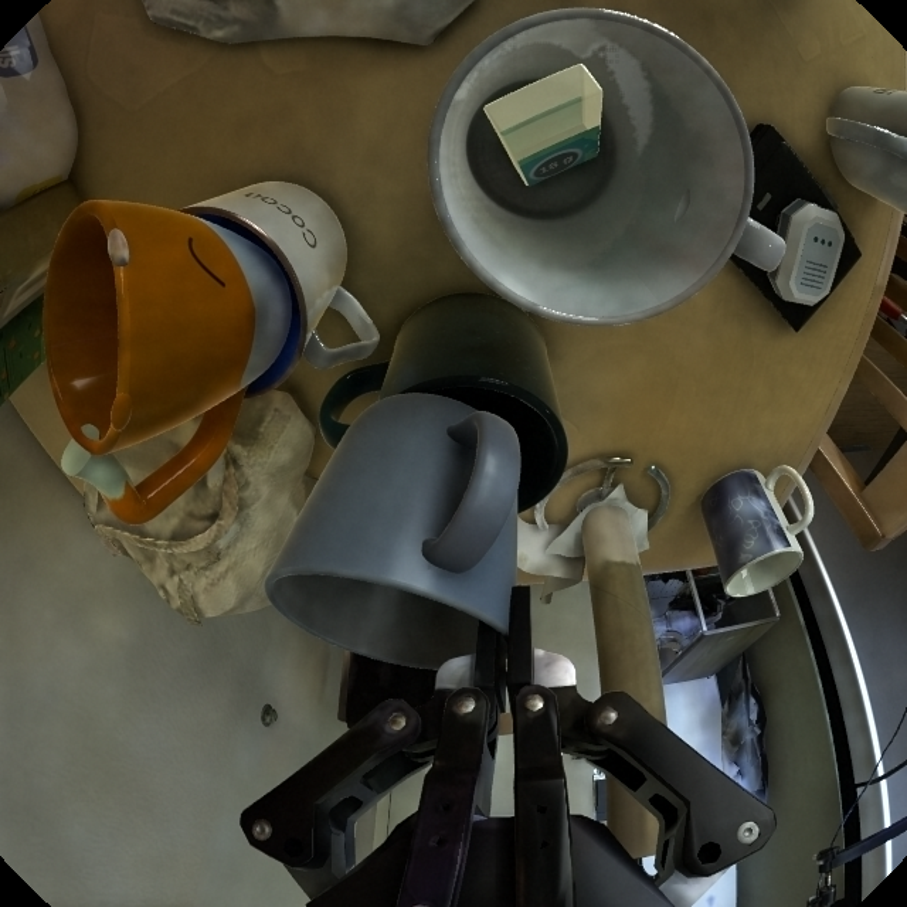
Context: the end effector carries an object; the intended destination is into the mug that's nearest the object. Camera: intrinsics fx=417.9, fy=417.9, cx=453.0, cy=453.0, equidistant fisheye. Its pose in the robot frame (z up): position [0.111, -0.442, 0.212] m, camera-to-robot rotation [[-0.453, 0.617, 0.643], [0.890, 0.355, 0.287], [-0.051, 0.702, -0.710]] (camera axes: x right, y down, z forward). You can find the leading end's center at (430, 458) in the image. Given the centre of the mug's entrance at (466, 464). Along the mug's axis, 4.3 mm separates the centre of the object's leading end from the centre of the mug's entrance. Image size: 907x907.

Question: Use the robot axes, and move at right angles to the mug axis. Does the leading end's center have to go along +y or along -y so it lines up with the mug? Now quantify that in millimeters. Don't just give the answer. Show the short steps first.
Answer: Move right ≈ 17.0 mm, along [-0.40, 0.92, 0.00]
Move to the far side ≈ 6.5 mm, along [0.92, 0.40, 0.00]
y: 17.0 × 0.92 + 6.5 × 0.4 = 18.2 mm
=> +y, 18.2 mm
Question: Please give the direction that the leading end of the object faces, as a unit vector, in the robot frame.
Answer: [-0.08, 0.08, -0.99]
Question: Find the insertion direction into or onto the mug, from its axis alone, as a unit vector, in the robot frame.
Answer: [0.00, 0.00, -1.00]
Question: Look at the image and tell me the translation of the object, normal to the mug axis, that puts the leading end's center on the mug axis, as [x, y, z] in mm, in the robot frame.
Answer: [-0.8, 18.1, 0.0]
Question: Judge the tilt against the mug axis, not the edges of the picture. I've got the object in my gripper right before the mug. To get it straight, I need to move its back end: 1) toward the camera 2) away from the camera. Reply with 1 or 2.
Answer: 1
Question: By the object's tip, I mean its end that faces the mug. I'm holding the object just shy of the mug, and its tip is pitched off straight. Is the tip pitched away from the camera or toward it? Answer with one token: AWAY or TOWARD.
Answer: TOWARD
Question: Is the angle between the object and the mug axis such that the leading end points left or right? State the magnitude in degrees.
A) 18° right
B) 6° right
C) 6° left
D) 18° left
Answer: B
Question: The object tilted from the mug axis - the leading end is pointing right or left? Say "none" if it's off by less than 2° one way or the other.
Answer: right
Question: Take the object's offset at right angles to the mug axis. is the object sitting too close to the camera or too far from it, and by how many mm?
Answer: too close to the camera, 6.5 mm
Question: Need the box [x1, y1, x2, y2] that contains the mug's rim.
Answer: [373, 387, 559, 520]
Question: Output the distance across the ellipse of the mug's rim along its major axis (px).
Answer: 186 px
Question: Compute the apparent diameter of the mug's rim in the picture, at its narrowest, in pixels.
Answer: 132 px
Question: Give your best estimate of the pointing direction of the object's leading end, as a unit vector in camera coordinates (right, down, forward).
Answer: [0.16, -0.71, 0.68]
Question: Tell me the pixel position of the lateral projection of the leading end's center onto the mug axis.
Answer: (466, 470)
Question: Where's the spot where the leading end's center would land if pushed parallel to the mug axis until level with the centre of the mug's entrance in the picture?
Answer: (431, 451)
